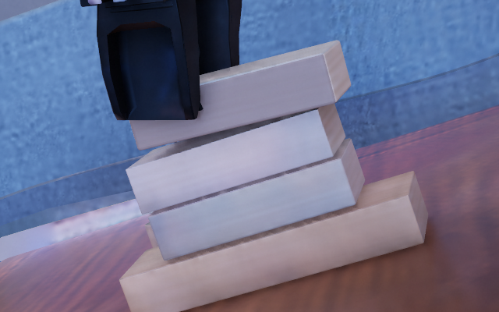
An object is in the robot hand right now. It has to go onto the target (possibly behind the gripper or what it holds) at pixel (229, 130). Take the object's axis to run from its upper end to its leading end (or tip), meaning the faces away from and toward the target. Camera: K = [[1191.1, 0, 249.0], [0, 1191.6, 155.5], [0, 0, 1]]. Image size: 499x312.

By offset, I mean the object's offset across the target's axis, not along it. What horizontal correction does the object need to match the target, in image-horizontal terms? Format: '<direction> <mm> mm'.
left 5.9 mm
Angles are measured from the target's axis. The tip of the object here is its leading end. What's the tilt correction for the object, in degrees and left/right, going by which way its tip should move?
4° right
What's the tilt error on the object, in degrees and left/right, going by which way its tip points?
4° left
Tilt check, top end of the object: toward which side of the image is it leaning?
Right
